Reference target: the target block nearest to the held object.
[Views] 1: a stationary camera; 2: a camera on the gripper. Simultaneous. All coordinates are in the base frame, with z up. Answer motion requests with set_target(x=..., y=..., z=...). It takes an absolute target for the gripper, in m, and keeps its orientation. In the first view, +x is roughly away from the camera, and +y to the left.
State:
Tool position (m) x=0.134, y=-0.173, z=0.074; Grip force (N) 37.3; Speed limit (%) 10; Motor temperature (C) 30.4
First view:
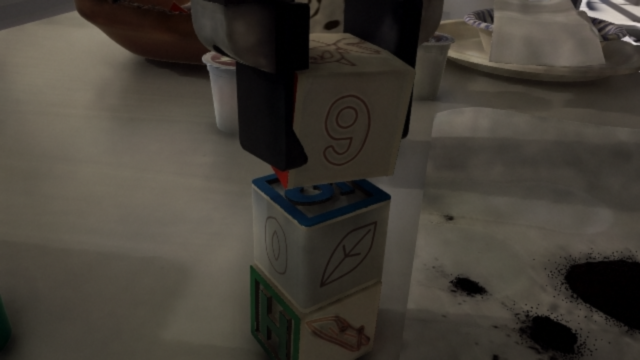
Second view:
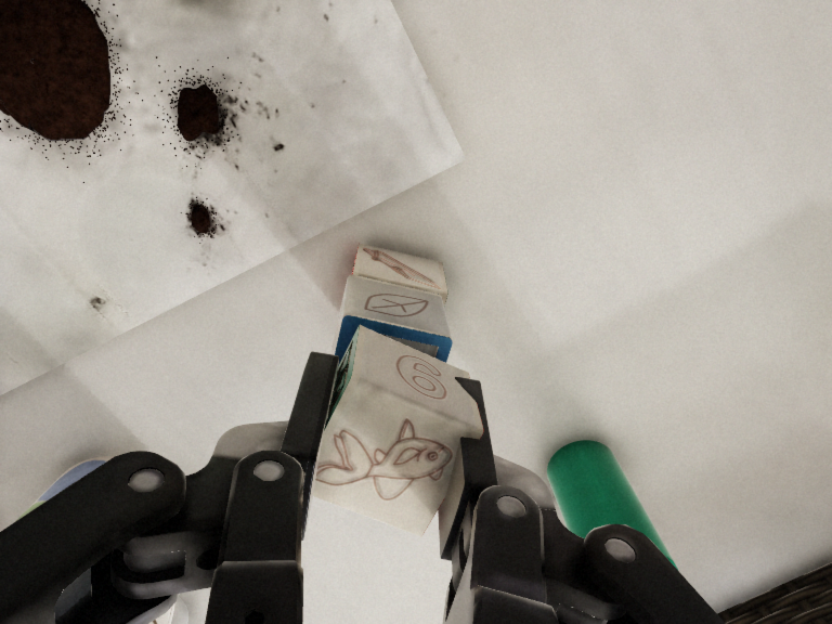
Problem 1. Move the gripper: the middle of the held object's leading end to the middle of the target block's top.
set_target(x=0.134, y=-0.174, z=0.064)

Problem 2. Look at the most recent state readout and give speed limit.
10%

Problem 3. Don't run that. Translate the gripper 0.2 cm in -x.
set_target(x=0.132, y=-0.173, z=0.074)
